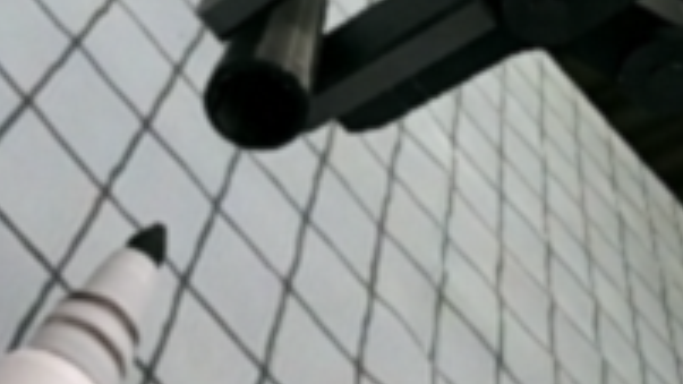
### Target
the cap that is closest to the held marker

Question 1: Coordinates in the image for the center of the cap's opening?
(254, 107)
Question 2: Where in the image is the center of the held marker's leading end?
(161, 226)
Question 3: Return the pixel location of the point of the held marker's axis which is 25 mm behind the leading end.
(74, 363)
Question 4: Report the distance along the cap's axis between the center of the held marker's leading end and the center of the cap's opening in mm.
30 mm
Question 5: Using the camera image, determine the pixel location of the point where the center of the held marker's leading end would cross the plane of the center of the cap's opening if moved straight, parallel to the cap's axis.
(204, 119)
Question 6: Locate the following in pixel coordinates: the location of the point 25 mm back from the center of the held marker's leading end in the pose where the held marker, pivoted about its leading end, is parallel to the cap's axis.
(113, 345)
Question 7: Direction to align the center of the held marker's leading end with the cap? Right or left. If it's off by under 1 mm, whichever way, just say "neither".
right
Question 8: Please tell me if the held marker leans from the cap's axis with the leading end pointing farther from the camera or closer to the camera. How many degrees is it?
closer, 14.2 degrees
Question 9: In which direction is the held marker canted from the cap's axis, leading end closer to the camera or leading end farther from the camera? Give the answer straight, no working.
closer
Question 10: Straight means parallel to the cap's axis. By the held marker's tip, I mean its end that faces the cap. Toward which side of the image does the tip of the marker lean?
Right
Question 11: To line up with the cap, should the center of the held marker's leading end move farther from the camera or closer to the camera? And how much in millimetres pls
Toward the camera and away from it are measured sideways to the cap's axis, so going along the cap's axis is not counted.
closer, 5 mm
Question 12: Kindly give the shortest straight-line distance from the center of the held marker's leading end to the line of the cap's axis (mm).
8 mm
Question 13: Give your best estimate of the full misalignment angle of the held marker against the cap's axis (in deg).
16.4 degrees
